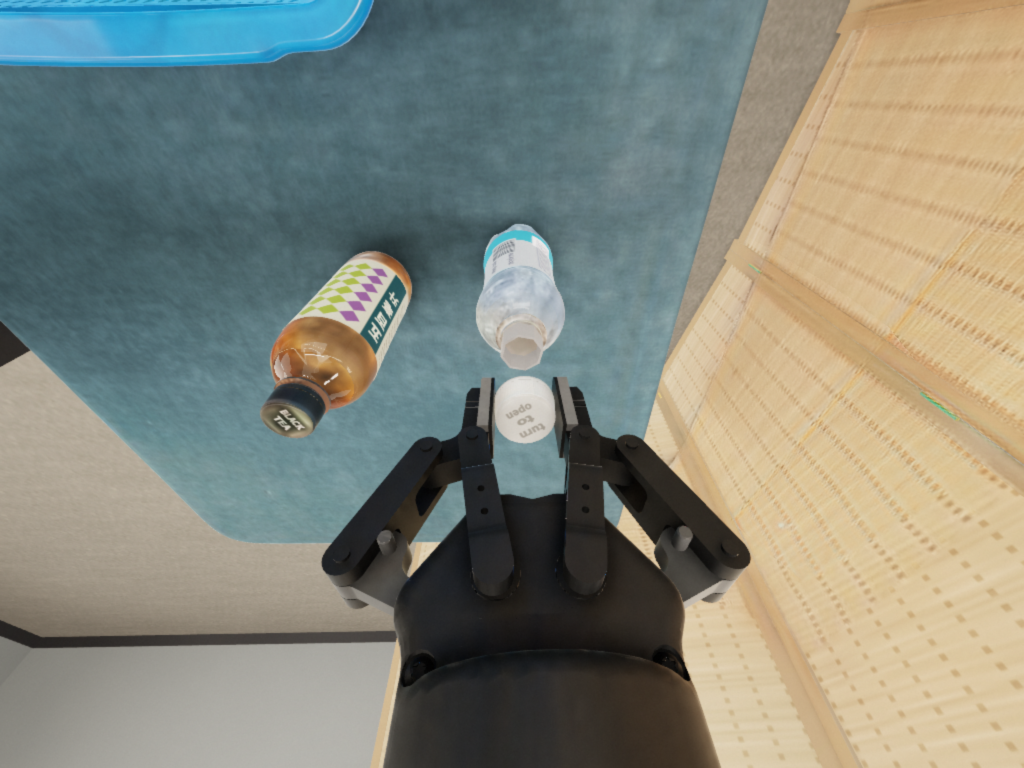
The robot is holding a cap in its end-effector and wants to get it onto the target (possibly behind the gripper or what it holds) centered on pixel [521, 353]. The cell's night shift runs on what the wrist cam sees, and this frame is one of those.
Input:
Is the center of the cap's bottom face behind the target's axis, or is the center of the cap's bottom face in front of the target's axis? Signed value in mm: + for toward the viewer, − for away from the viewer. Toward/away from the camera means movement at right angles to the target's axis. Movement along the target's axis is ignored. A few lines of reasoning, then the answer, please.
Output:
Leading end at [524, 402], target at [521, 353]
Gap along the axis ≈ 36.4 mm
Pushed straight on, it lands at [522, 361]
Its miss has a component of 7.8 px away from the viewer
Scale that way ≈ 1.39 px/mm
Offset = 7.8 / 1.39 = 5.6 mm
So: -5.6
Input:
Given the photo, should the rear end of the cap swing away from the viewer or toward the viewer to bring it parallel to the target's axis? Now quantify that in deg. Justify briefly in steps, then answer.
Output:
If it were straight, the cap would be seen about 42° from end-on
It's seen about 32° from end-on
Its rear end leans 42 - 32 = 10° toward the viewer, so its leading end points away from the viewer
So: away, 10°
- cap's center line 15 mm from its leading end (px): [525, 418]
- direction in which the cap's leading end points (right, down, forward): [-0.02, -0.49, 0.87]
